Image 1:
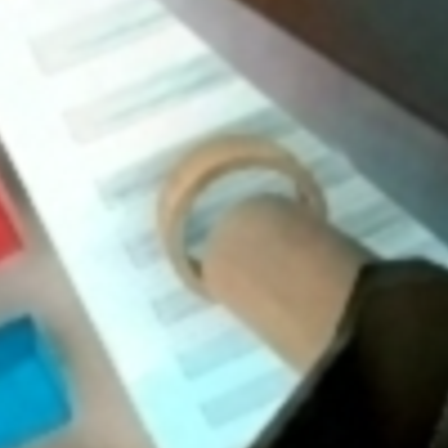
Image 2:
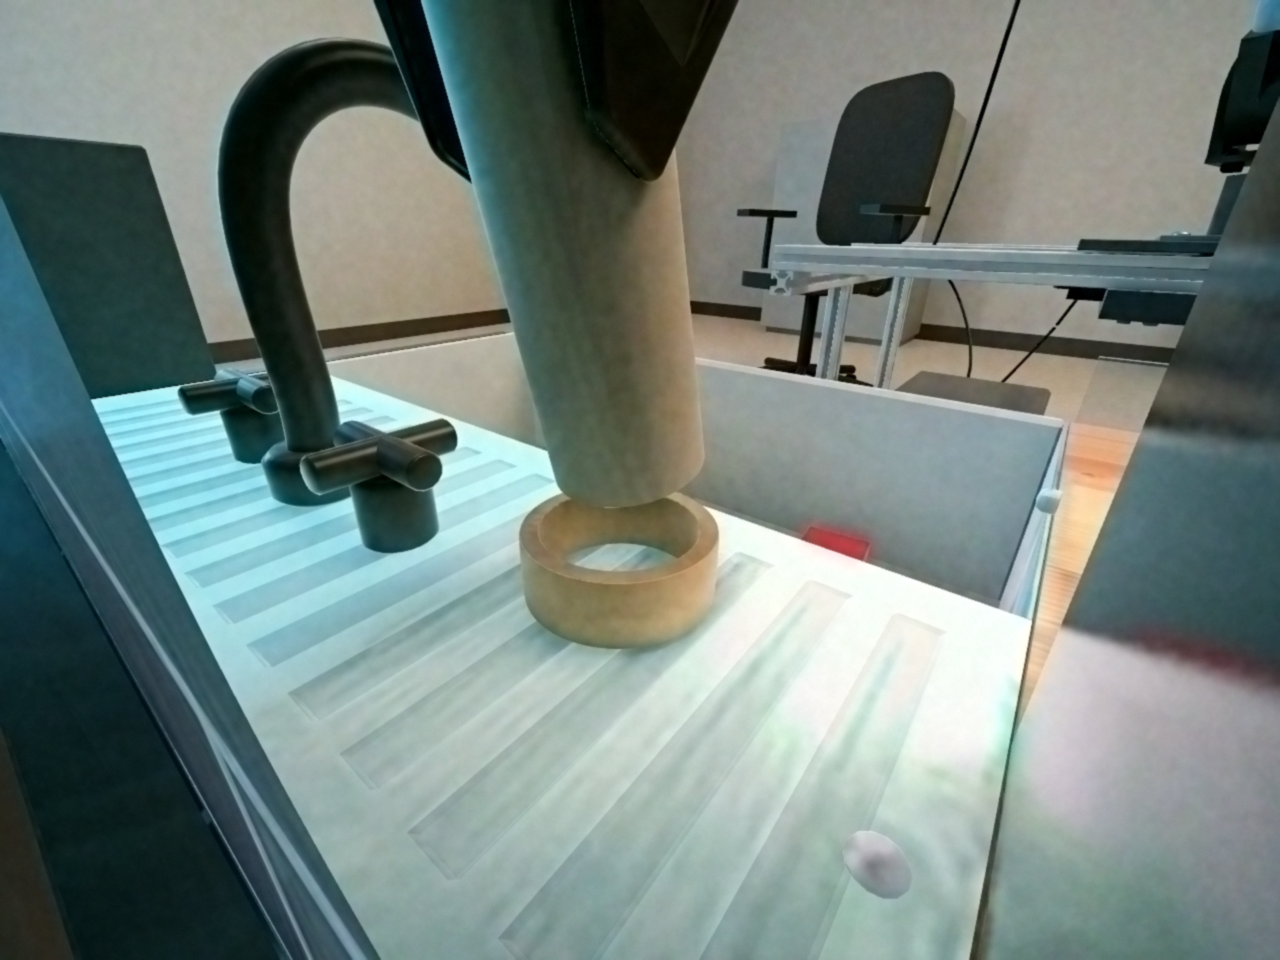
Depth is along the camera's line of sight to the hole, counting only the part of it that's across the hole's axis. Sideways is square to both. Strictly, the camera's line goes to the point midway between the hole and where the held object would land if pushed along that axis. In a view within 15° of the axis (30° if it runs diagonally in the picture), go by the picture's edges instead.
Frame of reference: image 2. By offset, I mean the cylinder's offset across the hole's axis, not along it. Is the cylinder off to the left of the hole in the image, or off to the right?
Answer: It's off to the right.

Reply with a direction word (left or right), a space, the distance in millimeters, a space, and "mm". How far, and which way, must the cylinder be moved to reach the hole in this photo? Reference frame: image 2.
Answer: left 2 mm

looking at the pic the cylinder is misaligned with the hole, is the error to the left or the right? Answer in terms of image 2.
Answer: to the right

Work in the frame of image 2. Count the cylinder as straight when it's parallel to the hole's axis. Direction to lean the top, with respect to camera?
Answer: Away from the camera.

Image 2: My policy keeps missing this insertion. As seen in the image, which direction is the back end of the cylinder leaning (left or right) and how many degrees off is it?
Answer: Left, 9.4 degrees

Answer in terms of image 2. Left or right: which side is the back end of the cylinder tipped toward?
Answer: Left
